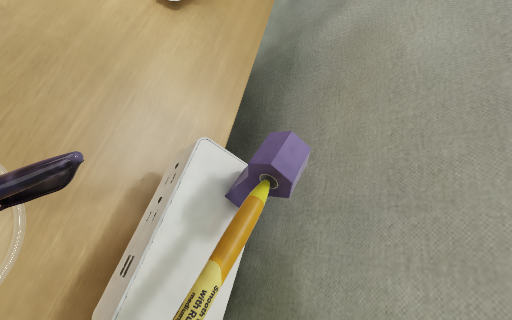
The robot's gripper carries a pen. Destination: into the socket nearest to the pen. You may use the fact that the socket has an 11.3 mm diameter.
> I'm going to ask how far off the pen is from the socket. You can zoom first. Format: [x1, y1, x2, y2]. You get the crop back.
[210, 150, 310, 250]
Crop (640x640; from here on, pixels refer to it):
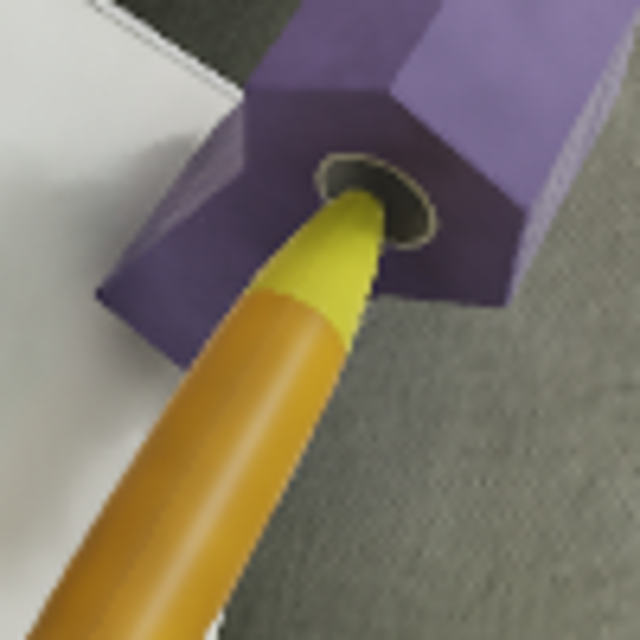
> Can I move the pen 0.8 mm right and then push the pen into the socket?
Not yet. Swing the pen's back end 4° to the far side, pivoting on its leading end. Then make that move, and slide it straight in.
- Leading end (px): [363, 204]
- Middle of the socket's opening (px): [375, 201]
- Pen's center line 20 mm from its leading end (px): [272, 366]
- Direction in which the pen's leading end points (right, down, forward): [0.42, -0.65, 0.63]
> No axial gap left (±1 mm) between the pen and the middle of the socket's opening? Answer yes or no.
Yes
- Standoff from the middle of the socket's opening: 0.9 mm
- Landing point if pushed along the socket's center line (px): [367, 197]
